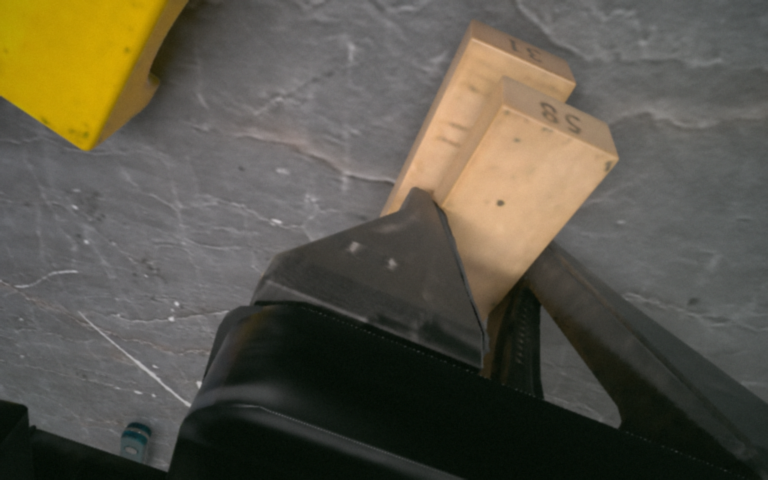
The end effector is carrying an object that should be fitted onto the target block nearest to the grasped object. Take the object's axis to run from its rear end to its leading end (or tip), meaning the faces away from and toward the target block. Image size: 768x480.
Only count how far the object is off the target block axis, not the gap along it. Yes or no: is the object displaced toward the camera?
No
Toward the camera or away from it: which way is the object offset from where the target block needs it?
Away
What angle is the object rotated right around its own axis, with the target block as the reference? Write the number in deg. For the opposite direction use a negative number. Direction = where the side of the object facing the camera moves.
1
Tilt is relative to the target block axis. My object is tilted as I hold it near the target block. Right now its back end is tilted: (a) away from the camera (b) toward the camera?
a
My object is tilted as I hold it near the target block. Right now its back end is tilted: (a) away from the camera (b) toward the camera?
a
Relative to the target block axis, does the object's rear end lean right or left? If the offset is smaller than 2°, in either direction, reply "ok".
ok
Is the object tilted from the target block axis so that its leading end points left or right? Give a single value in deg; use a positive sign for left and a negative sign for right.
-1
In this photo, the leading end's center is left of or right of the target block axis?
Right
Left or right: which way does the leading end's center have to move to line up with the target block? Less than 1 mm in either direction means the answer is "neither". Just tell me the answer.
Left
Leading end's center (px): (468, 227)
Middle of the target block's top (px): (448, 197)
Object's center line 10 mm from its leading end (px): (467, 254)
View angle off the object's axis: 38°
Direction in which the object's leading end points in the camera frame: [0.16, -0.63, 0.76]
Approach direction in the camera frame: [0.15, -0.61, 0.78]
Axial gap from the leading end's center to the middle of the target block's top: 0.63 cm
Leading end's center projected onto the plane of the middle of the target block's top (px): (469, 213)
